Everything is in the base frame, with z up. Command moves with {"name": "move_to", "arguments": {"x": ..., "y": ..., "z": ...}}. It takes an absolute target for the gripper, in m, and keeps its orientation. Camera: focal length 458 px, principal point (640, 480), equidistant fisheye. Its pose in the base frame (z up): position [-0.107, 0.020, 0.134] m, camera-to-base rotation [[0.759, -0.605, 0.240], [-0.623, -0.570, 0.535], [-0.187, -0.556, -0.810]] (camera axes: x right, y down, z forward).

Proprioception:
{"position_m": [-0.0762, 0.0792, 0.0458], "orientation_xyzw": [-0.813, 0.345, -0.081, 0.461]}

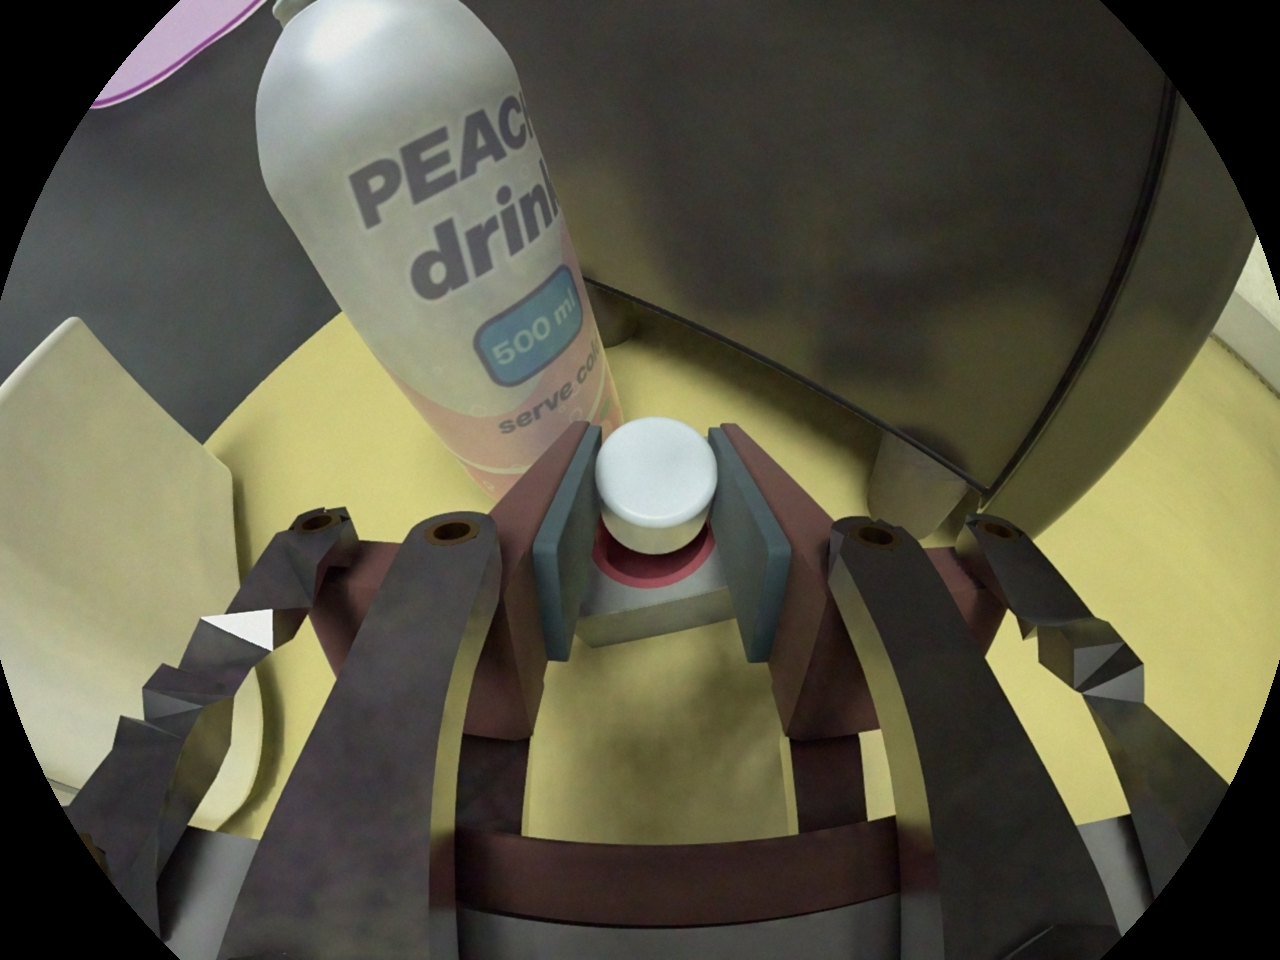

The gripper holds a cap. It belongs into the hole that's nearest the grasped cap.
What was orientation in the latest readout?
[-0.813, 0.345, -0.081, 0.461]

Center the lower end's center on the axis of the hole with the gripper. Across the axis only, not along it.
{"name": "move_to", "arguments": {"x": -0.0782, "y": 0.0810, "z": 0.0458}}
